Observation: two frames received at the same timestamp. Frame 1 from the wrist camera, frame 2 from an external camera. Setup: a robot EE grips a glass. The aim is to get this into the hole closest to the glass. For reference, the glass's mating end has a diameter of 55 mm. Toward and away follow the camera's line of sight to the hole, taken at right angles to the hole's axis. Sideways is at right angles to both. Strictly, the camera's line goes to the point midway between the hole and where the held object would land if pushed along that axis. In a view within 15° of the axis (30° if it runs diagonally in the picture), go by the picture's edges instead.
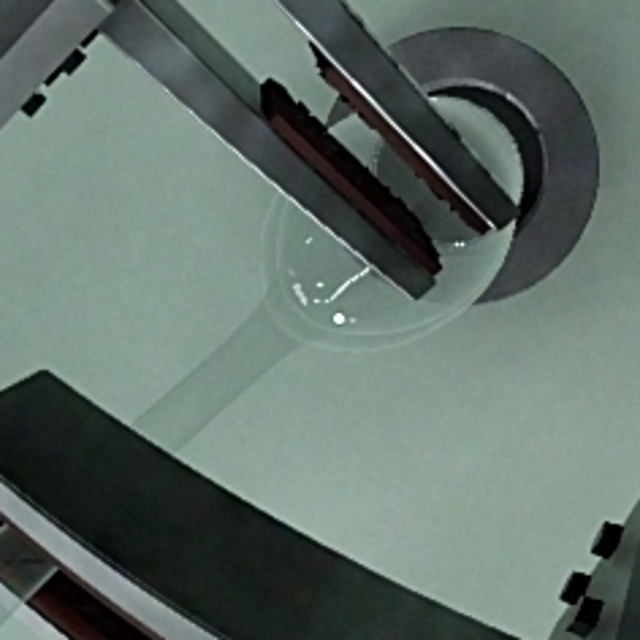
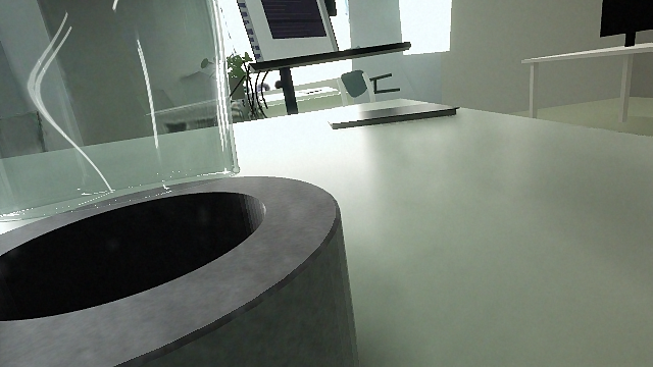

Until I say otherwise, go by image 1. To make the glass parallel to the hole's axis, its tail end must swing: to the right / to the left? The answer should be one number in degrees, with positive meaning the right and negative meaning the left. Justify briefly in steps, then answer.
Leading end at (446, 173)
50 mm back along its center line: (395, 219)
If it were straight, that would be at (430, 179)
The difference has a component of 35.6 px to the left
At about 3.93 px/mm, that's 35.6 / 3.93 = 9.1 mm
Its tail end leans asin(9.1 / 50) = 10° that way, so its leading end points to the right
Answer: +10

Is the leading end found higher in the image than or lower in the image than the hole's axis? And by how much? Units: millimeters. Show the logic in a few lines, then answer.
Leading end at (446, 173), hole at (457, 167)
Gap along the axis ≈ 8.0 mm
Pushed straight in, it lands at (448, 172)
Its miss has a component of 5.2 px toward the bottom of the picture
Scale that way ≈ 3.07 px/mm
Offset = 5.2 / 3.07 = 1.7 mm
Answer: lower, 1.7 mm

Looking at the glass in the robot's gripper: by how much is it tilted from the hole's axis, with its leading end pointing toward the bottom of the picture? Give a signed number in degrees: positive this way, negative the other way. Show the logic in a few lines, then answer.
Leading end at (446, 173)
50 mm back along its center line: (395, 219)
If it were straight, that would be at (430, 179)
The difference has a component of 40.4 px toward the bottom of the picture
At about 3.93 px/mm, that's 40.4 / 3.93 = 10.3 mm
Its tail end leans asin(10.3 / 50) = 12° that way, so its leading end points toward the top of the picture
Answer: -12
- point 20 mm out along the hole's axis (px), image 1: (452, 169)
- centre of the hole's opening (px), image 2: (134, 234)
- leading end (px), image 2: (132, 196)
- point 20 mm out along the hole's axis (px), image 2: (107, 147)
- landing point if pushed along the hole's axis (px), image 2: (142, 228)

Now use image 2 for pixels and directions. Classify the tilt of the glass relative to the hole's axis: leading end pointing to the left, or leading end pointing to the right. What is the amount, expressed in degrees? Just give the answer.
left, 3°

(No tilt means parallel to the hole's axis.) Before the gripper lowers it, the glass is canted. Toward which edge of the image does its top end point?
Right
